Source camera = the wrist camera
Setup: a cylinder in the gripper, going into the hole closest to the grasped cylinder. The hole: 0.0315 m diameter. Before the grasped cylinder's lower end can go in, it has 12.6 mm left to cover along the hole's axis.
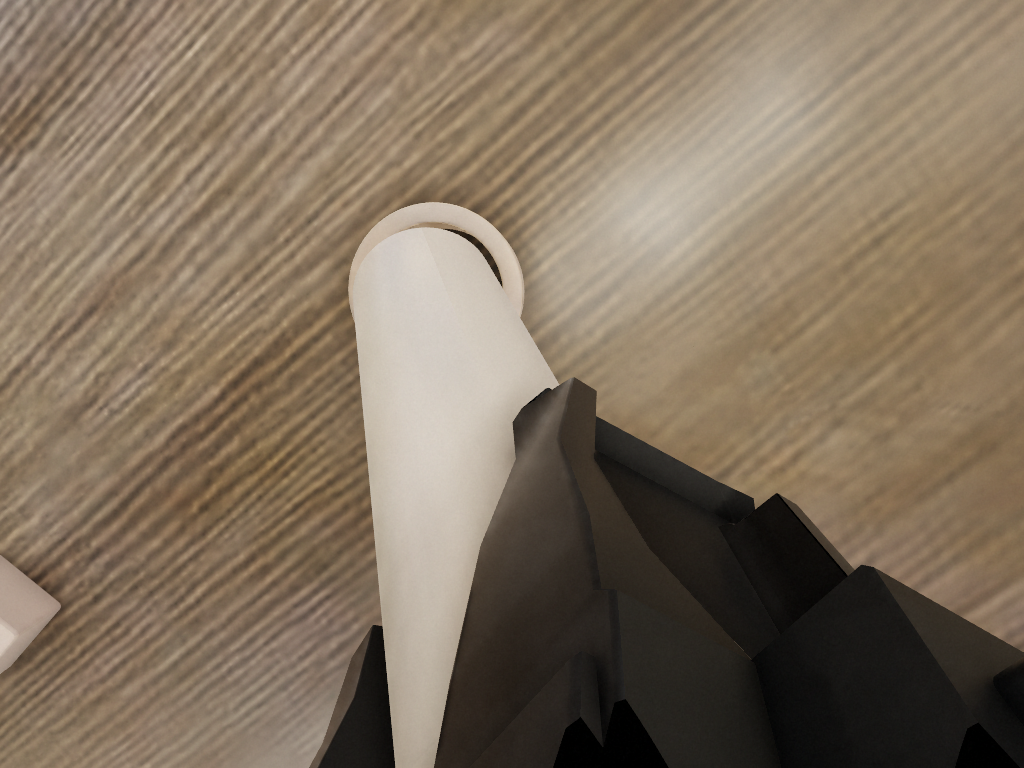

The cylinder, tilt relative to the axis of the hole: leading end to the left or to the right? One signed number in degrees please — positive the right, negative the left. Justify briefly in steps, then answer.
Leading end at (425, 295)
50 mm back along its center line: (476, 454)
If it were straight, that would be at (340, 306)
The difference has a component of 117.4 px to the right
At about 7.7 px/mm, that's 117.4 / 7.7 = 15.2 mm
Its back end leans asin(15.2 / 50) = 18° that way, so its leading end points to the left
Answer: -18
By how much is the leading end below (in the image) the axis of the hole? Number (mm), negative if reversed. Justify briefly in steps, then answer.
Leading end at (425, 295), hole at (434, 293)
Gap along the axis ≈ 12.6 mm
Pushed straight in, it lands at (436, 294)
Its miss has a component of 0.3 px toward the bottom of the picture
Scale that way ≈ 4.4 px/mm
Offset = 0.3 / 4.4 = 0.1 mm
Answer: +0.1
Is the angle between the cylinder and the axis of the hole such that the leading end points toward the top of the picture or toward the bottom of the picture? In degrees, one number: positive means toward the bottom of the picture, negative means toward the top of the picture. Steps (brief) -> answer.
Leading end at (425, 295)
50 mm back along its center line: (476, 454)
If it were straight, that would be at (340, 306)
The difference has a component of 155.7 px toward the bottom of the picture
At about 7.64 px/mm, that's 155.7 / 7.64 = 20.4 mm
Its back end leans asin(20.4 / 50) = 24° that way, so its leading end points toward the top of the picture
Answer: -24
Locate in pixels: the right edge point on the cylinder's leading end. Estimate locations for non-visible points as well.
(493, 286)
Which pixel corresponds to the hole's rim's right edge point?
(503, 293)
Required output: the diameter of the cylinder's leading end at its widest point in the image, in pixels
141 px
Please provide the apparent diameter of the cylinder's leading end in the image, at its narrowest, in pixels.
128 px
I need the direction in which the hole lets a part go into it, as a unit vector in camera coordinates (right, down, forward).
[0.05, -0.18, 0.98]
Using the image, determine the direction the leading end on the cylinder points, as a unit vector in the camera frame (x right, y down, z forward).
[-0.26, -0.56, 0.79]
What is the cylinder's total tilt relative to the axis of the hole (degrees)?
31°
